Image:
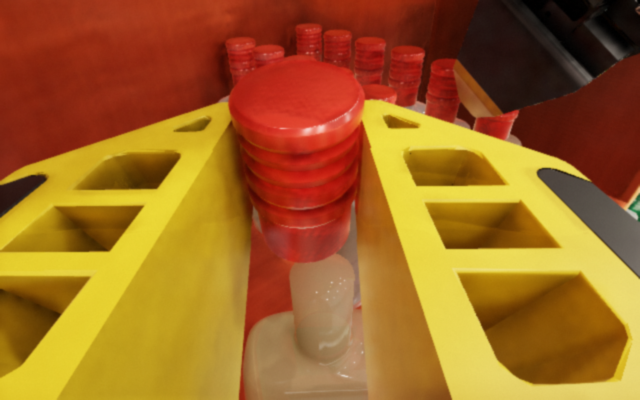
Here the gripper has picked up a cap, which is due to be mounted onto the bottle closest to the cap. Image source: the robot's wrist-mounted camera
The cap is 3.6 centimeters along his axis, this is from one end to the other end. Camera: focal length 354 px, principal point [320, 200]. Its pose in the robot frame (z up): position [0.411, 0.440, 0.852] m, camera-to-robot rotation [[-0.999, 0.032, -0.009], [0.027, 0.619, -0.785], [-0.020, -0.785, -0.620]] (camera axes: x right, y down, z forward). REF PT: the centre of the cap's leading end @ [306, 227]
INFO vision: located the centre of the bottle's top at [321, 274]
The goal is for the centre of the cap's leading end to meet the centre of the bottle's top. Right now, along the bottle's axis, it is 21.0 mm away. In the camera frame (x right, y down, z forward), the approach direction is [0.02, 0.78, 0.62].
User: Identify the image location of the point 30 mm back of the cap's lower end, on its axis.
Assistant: [298, 123]
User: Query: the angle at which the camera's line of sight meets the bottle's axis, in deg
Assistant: 40°
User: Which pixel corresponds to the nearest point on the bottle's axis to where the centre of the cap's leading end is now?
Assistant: [320, 219]
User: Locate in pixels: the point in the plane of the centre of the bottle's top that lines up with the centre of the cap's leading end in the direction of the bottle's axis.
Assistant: [309, 283]
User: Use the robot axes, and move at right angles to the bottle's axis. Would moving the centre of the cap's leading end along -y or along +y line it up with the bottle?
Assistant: -y
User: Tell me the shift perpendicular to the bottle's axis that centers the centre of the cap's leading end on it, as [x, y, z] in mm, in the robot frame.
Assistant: [-3.5, -2.7, 0.0]
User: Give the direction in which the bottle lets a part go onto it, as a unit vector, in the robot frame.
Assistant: [0.00, 0.00, -1.00]
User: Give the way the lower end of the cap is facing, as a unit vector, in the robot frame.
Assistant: [0.00, -0.17, -0.99]
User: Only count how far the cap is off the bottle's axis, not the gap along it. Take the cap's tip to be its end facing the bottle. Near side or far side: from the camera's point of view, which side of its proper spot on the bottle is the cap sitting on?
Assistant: Near side
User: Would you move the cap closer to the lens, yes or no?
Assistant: No
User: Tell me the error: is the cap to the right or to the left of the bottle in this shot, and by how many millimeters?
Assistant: To the left, 3.6 millimeters
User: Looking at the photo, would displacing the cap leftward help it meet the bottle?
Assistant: No
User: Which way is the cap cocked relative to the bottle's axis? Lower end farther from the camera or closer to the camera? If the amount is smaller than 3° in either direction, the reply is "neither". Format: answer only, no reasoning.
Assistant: Farther
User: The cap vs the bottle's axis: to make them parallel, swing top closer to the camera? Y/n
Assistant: No
